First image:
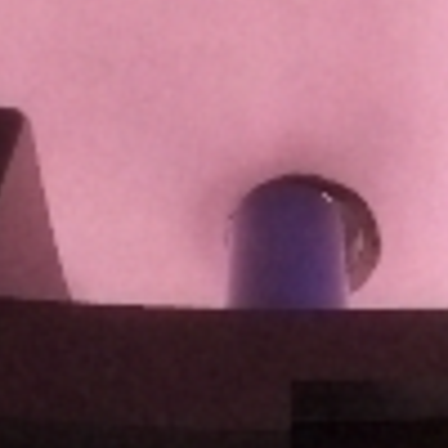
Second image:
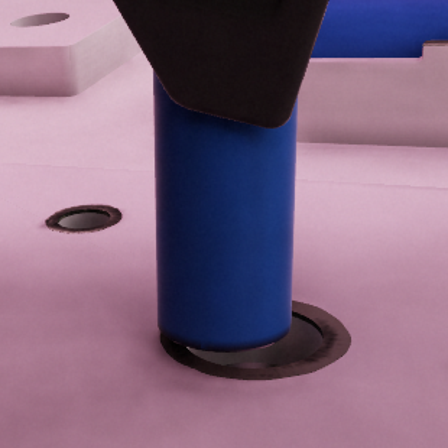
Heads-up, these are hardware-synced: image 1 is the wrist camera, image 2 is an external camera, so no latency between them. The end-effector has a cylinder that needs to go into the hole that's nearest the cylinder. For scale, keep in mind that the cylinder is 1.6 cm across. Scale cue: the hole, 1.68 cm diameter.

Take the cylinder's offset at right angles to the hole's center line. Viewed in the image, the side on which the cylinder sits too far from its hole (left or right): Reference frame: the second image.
Left
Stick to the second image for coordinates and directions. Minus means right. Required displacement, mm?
-3 mm
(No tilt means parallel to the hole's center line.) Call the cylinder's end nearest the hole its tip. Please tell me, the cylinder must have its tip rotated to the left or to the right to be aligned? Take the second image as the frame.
To the right.
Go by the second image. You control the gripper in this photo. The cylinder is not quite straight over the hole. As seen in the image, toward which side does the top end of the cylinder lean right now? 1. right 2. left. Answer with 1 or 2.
1
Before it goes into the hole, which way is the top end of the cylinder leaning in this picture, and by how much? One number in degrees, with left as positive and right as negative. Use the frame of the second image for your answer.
-2°
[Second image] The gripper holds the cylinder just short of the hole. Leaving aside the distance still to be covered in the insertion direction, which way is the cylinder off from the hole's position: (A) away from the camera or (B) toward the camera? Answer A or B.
B
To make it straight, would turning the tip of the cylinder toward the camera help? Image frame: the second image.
No
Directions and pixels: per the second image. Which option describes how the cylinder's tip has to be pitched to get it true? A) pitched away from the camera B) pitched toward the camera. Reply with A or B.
A
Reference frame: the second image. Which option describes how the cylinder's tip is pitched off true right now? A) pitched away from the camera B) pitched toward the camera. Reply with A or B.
B
